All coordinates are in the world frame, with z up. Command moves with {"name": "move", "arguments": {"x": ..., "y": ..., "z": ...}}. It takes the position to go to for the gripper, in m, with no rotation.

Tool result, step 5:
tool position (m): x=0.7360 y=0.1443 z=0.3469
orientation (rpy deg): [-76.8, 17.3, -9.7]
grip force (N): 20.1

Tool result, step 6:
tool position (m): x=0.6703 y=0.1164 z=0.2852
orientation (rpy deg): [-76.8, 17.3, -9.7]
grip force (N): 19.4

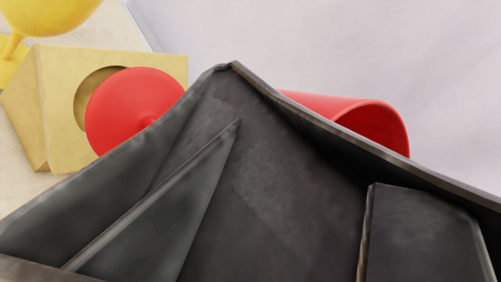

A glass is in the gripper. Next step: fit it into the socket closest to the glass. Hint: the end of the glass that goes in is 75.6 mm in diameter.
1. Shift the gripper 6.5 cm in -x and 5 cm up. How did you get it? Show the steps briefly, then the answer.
Now at x=0.6703 y=0.1164 z=0.2852
Move by x=-0.0650 y=0.0000 z=0.0500
x: 0.6703 - 0.0650 = 0.6053
y: 0.1164 + 0.0000 = 0.1164
z: 0.2852 + 0.0500 = 0.3352
Final answer: {"name": "move", "arguments": {"x": 0.6053, "y": 0.1164, "z": 0.3352}}
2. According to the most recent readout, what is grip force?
19.4 N
